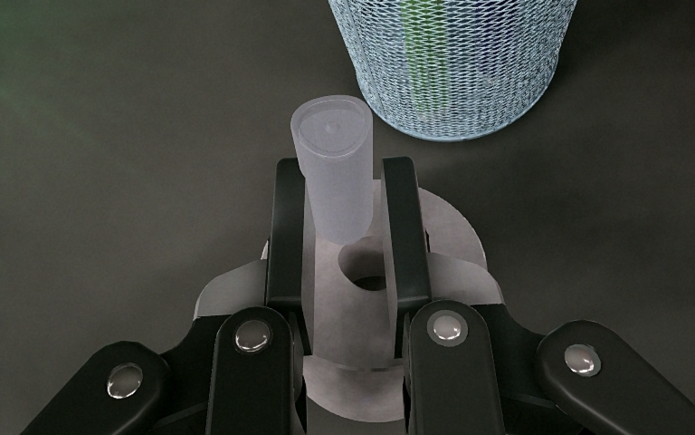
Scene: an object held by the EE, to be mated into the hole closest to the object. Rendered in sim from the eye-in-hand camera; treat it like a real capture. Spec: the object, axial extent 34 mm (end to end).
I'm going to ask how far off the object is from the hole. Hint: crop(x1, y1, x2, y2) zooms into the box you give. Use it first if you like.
crop(200, 40, 520, 360)
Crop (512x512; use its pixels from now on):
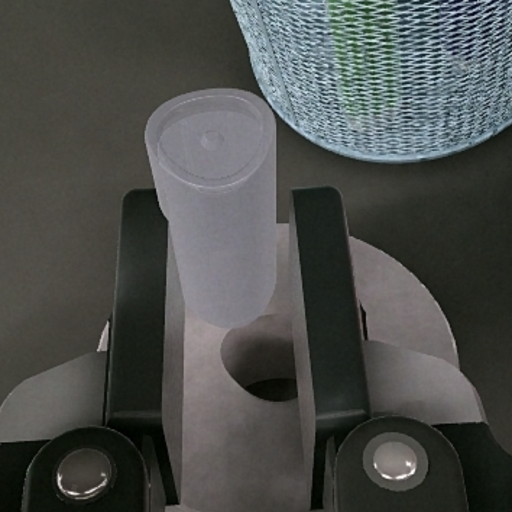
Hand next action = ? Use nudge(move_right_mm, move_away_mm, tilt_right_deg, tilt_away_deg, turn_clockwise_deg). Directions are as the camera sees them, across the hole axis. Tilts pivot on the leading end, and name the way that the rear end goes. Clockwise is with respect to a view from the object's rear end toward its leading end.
nudge(6.6, -2.6, 0, 9, 0)
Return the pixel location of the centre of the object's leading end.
(228, 283)
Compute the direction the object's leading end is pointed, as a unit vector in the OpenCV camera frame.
[0.05, 0.51, 0.86]
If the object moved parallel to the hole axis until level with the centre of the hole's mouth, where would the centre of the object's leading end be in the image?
(234, 344)
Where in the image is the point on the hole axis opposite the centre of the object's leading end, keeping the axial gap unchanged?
(272, 293)
